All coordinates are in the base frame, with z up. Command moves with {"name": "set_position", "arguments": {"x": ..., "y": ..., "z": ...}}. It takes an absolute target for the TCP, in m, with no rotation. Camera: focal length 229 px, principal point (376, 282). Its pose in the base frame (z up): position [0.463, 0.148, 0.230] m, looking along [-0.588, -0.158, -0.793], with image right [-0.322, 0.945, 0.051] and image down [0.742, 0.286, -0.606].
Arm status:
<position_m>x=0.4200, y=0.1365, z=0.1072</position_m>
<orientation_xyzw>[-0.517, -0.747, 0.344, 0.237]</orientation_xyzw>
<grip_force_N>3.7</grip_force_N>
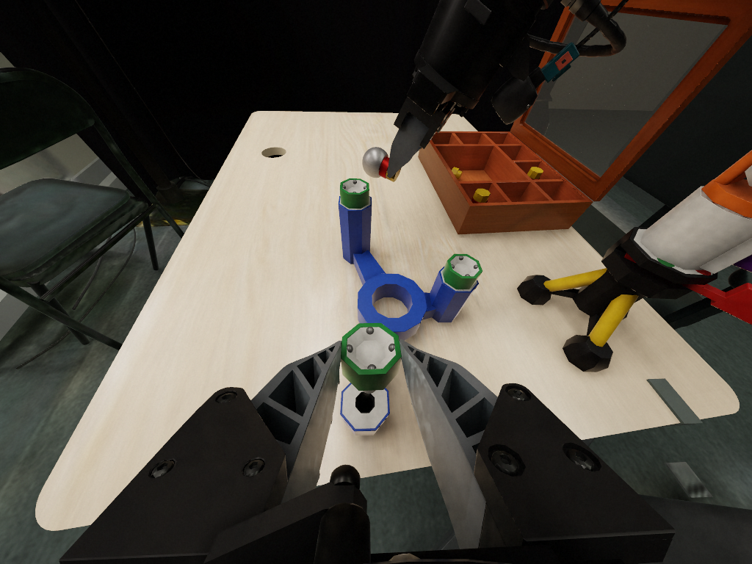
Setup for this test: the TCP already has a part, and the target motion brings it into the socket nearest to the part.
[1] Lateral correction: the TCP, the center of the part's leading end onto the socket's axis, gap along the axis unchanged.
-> {"name": "set_position", "arguments": {"x": 0.4241, "y": 0.1359, "z": 0.1072}}
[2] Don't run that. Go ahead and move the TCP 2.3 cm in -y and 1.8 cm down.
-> {"name": "set_position", "arguments": {"x": 0.4200, "y": 0.1135, "z": 0.0892}}
